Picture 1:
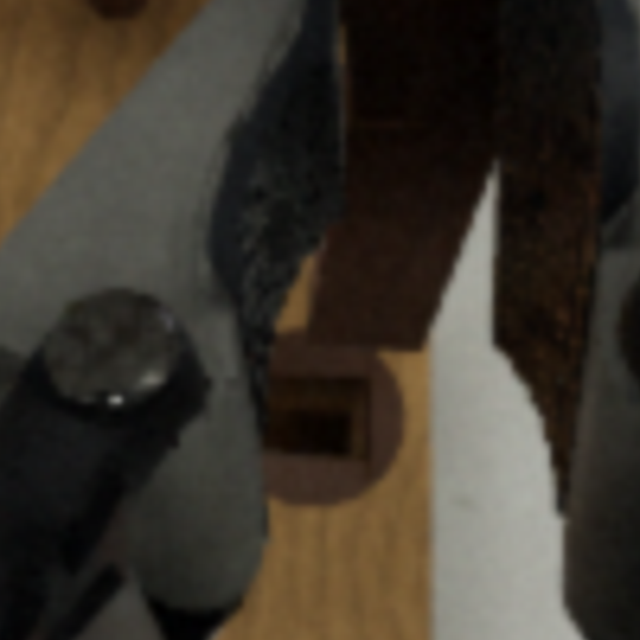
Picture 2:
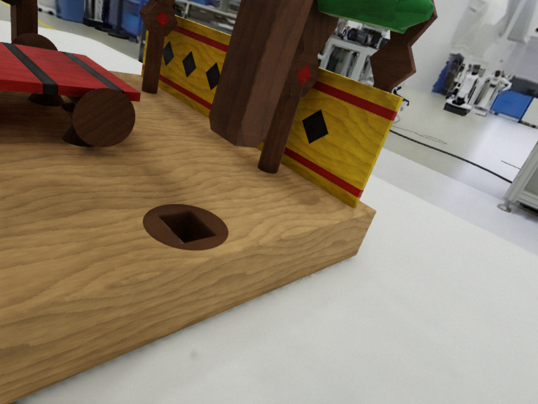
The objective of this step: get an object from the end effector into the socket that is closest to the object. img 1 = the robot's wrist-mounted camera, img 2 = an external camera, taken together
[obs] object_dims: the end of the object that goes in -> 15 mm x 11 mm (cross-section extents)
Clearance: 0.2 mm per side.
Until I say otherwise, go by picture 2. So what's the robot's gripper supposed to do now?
Swing the object's top 4° left and 3° closer to the camera, pivoting on its bottom. Shift the object 8 mm left and 1 mm closer to the camera. Then slide it straight in.
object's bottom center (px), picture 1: [363, 319]
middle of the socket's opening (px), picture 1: [313, 416]
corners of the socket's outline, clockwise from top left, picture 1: [261, 375], [366, 379], [365, 456], [258, 453]
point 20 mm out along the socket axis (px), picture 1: [321, 387]
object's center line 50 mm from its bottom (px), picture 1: [408, 150]
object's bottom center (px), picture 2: [233, 139]
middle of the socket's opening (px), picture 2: [187, 225]
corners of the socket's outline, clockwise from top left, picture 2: [159, 215], [190, 210], [215, 234], [183, 241]
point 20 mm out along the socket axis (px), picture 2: [198, 170]
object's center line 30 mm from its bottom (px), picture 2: [265, 35]
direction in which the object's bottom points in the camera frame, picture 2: [-0.33, 0.87, 0.36]
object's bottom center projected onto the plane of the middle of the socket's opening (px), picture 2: [211, 229]
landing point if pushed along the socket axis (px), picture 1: [344, 375]
